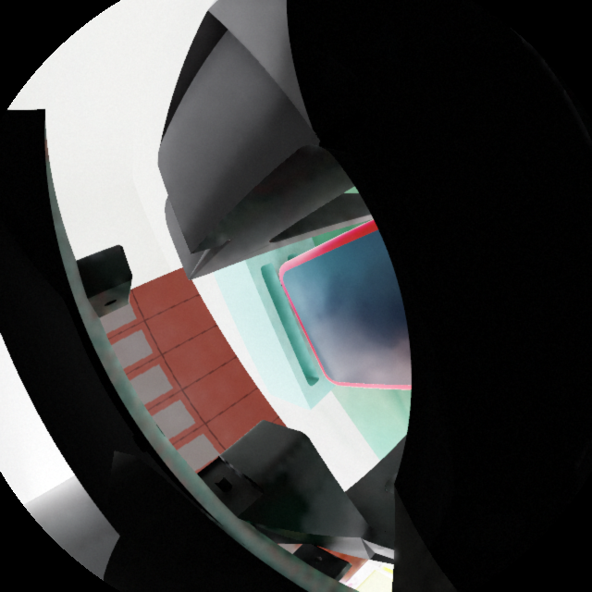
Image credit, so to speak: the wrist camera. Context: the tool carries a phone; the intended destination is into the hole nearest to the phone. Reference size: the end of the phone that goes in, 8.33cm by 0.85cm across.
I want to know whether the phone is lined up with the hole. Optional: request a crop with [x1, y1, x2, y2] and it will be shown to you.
[170, 230, 410, 470]
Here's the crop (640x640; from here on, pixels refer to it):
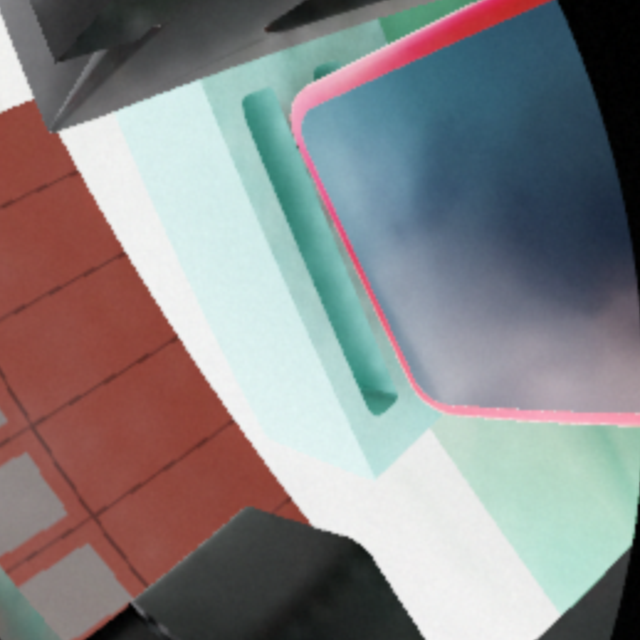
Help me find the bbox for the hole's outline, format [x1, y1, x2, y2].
[247, 91, 393, 415]
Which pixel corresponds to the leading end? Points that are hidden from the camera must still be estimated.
(363, 262)
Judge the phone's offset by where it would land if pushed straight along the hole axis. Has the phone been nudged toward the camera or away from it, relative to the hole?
Away from it
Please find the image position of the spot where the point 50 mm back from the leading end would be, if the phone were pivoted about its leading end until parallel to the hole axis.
(548, 261)
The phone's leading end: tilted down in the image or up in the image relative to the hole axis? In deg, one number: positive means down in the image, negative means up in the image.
5.5
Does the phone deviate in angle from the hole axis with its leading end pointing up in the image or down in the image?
Down
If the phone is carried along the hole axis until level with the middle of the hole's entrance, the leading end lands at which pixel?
(349, 262)
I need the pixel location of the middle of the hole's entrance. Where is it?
(324, 264)
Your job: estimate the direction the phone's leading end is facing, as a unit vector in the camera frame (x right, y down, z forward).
[-0.62, 0.19, 0.76]
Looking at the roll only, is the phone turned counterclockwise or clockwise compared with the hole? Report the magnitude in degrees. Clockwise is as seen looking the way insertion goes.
Counterclockwise, 0.1°
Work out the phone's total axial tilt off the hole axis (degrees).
5.5°
